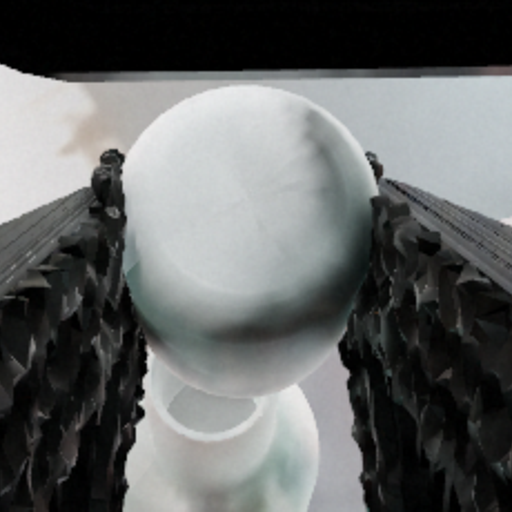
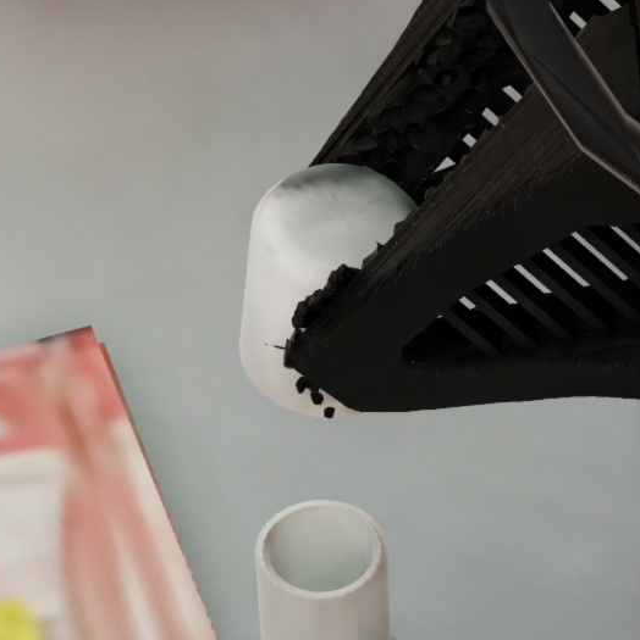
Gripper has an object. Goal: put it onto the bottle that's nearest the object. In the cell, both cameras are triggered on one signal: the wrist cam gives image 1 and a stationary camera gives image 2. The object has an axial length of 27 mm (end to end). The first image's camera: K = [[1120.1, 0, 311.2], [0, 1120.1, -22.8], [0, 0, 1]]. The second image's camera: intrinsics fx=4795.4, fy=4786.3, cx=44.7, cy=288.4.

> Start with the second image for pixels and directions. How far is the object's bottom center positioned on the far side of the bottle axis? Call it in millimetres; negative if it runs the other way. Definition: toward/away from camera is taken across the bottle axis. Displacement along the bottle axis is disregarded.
3
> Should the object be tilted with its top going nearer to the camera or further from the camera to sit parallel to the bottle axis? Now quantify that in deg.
Further, 0.6°
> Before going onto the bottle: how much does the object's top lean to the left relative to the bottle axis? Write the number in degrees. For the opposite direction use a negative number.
-6.3
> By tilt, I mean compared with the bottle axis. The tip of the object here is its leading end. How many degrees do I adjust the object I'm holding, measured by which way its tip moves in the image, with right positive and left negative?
6.3°
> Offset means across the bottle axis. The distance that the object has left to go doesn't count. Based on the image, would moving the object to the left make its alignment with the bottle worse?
No
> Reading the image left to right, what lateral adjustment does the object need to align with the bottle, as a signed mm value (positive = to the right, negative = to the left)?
-2 mm
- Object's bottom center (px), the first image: [243, 281]
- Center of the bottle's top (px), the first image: [212, 375]
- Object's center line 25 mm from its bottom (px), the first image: [247, 205]
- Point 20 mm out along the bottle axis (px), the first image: [212, 325]
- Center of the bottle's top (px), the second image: [321, 551]
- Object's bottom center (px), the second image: [325, 351]
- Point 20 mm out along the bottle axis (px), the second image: [316, 461]
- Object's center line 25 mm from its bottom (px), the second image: [340, 228]
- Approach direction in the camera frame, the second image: [0.08, 0.67, 0.74]
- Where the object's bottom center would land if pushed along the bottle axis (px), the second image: [334, 532]
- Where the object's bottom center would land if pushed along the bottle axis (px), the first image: [236, 391]
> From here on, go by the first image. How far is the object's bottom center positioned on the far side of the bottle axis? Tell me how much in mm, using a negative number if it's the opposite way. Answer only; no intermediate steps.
-2
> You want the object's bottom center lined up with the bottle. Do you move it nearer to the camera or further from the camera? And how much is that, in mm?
Further, 2 mm
